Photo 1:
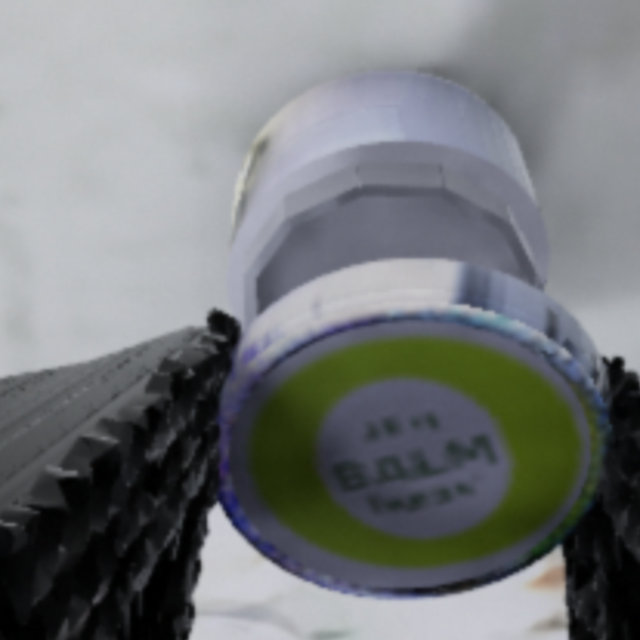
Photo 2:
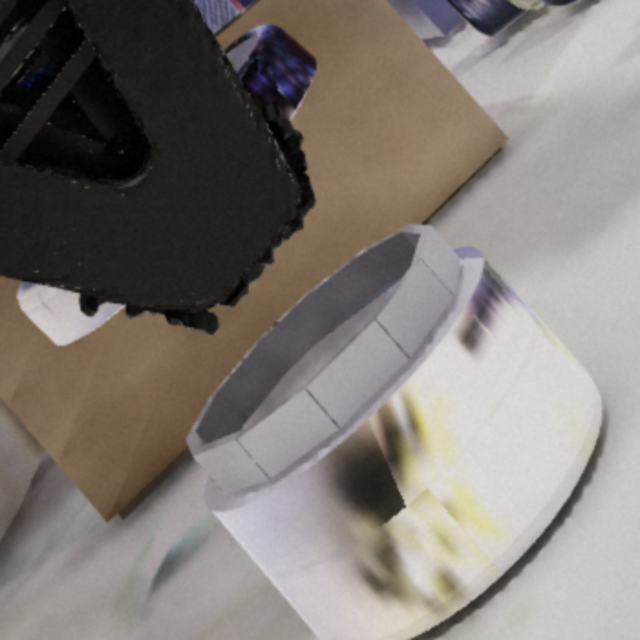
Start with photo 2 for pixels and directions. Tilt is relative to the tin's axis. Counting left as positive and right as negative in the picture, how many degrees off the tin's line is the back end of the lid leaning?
6°

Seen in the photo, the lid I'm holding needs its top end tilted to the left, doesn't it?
No

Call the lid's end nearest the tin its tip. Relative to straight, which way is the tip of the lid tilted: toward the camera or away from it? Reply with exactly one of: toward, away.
away

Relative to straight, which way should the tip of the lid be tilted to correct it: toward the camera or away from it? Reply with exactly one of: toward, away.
toward

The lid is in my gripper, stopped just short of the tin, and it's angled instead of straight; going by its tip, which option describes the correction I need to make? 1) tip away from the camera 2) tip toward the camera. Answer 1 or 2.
2

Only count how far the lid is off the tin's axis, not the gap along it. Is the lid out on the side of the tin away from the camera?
Yes

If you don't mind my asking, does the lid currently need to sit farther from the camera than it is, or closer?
closer

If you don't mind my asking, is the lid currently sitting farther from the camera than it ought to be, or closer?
farther
